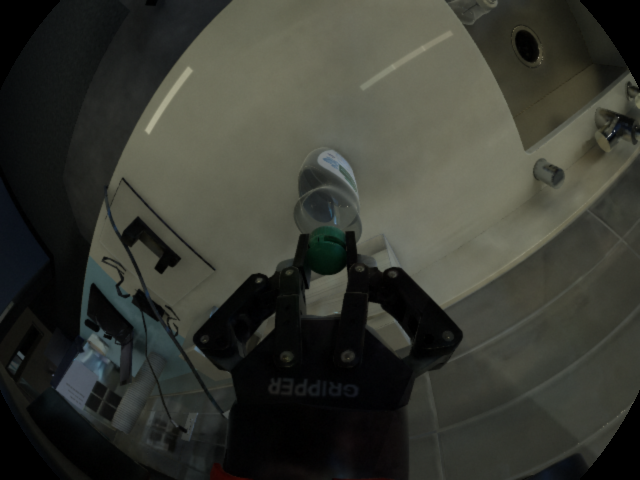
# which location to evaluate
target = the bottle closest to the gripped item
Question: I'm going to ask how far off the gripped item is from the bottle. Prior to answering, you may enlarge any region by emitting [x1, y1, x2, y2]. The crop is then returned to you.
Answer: [270, 180, 370, 280]
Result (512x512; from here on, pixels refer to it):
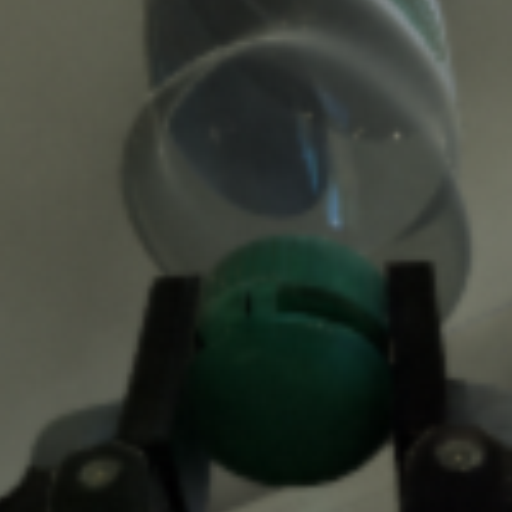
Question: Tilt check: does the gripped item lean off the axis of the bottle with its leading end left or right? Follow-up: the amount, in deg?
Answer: 0°
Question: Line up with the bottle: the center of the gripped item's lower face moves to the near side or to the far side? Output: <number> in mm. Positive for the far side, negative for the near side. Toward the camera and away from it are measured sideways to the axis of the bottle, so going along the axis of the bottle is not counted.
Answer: 5.5
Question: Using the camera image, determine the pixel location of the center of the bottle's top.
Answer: [293, 302]
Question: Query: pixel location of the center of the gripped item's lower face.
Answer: [295, 321]
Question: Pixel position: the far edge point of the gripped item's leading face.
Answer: [290, 402]
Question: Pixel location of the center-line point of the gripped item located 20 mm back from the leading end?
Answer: [290, 407]
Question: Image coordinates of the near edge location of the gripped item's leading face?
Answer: [301, 232]
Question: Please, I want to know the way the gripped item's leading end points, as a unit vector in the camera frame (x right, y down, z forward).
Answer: [0.06, -0.55, 0.83]
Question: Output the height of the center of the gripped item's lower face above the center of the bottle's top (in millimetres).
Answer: 13.7 mm
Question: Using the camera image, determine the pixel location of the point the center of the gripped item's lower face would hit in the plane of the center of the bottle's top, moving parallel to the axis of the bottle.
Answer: [298, 272]
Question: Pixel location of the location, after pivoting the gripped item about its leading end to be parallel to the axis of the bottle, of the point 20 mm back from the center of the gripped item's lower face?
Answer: [290, 405]
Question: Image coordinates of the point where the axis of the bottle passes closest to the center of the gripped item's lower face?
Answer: [289, 352]
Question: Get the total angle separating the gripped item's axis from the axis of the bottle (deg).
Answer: 1°
